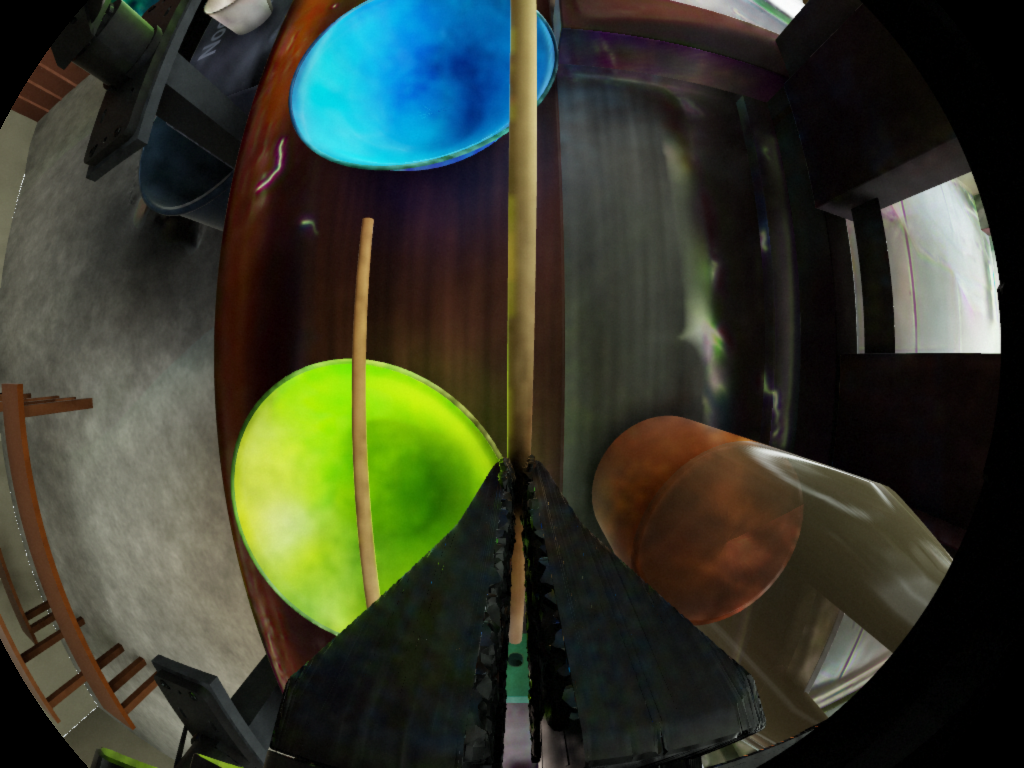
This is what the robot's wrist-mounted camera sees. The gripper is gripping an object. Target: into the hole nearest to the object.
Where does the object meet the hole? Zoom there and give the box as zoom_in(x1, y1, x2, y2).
zoom_in(460, 590, 560, 690)
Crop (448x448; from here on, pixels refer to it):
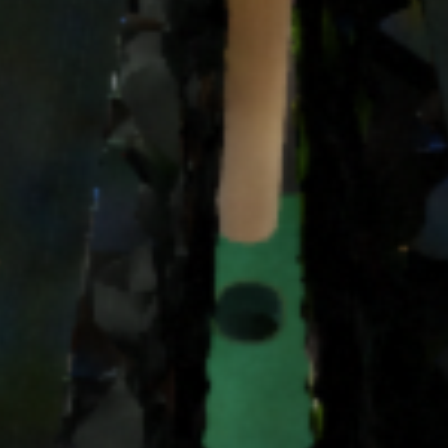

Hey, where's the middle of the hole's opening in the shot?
(248, 312)

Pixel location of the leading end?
(246, 215)

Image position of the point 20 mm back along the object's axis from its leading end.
(248, 140)

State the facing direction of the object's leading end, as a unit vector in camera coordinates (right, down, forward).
[0.00, 0.86, 0.52]

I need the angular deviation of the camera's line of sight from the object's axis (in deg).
21.9

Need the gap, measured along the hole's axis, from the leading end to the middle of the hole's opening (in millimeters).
21.1

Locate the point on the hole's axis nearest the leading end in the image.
(250, 248)

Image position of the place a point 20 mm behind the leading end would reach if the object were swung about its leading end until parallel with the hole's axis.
(247, 138)

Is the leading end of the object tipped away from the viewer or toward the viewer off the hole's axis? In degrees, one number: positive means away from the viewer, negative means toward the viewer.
+0.4

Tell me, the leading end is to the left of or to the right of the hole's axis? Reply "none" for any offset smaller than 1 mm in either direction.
none

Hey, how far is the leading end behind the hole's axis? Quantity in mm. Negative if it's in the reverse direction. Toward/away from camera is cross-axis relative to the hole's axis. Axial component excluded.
+3.9

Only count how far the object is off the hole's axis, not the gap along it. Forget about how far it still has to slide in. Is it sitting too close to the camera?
No

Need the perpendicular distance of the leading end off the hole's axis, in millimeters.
3.9
